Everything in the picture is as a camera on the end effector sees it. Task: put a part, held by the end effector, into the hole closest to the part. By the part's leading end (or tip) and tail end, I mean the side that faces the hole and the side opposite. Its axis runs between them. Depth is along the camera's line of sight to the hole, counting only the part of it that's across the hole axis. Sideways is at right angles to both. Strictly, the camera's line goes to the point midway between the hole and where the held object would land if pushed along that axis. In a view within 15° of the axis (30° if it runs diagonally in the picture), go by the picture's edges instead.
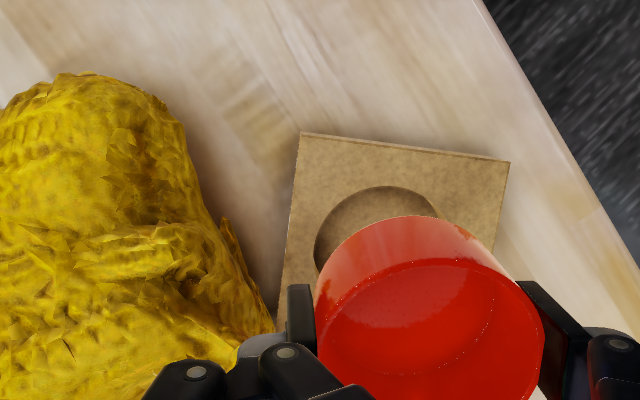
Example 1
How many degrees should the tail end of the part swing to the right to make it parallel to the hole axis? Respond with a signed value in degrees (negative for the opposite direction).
5

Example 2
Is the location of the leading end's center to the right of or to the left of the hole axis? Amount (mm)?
Left, 0.6 mm

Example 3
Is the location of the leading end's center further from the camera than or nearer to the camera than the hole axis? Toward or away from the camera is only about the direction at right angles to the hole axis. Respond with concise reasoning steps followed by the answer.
Leading end at (406, 299), hole at (384, 256)
Gap along the axis ≈ 60.1 mm
Pushed straight in, it lands at (378, 249)
Its miss has a component of 8.9 px nearer to the camera
Scale that way ≈ 2.2 px/mm
Offset = 8.9 / 2.2 = 4.0 mm
So: Nearer

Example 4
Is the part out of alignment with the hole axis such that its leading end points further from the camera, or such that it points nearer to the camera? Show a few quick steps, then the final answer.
Leading end at (406, 299)
30 mm back along its center line: (426, 357)
If it were straight, that would be at (428, 340)
The difference has a component of 14.8 px further from the camera
At about 3.42 px/mm, that's 14.8 / 3.42 = 4.3 mm
Its tail end leans asin(4.3 / 30) = 8° that way, so its leading end points nearer to the camera
So: Nearer
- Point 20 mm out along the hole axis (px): (392, 270)
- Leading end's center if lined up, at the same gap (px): (413, 308)
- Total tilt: 10°
